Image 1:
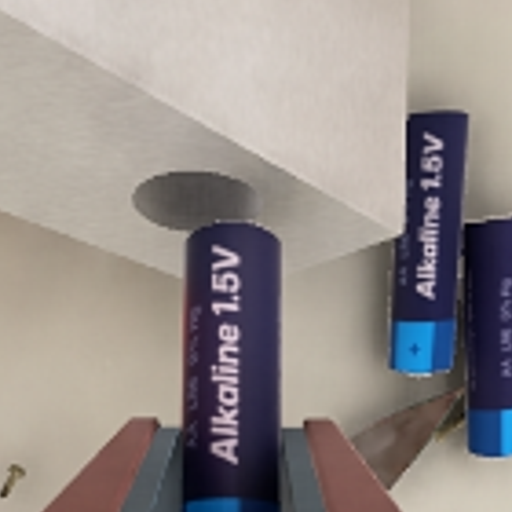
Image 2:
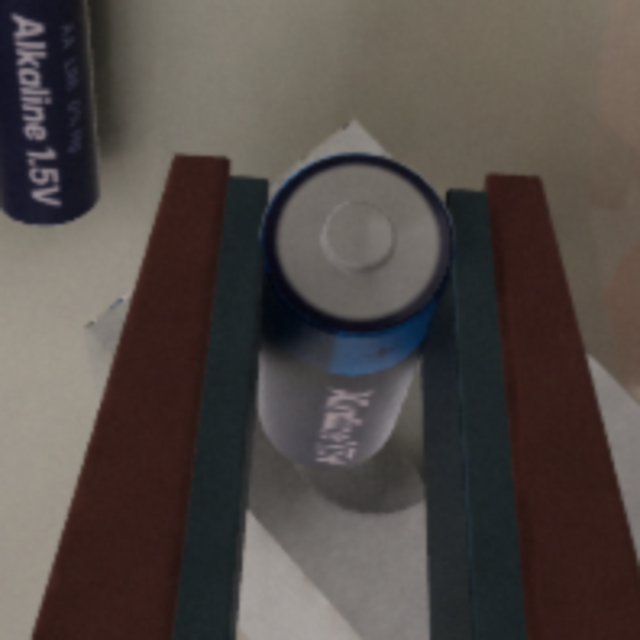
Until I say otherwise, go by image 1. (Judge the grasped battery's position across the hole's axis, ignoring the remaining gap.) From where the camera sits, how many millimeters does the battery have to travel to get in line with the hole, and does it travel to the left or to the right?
5.2 mm, to the left
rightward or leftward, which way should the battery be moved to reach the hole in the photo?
leftward
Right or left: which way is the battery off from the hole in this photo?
It's off to the right.
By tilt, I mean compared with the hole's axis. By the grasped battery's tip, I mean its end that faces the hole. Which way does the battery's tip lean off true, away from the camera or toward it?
Away
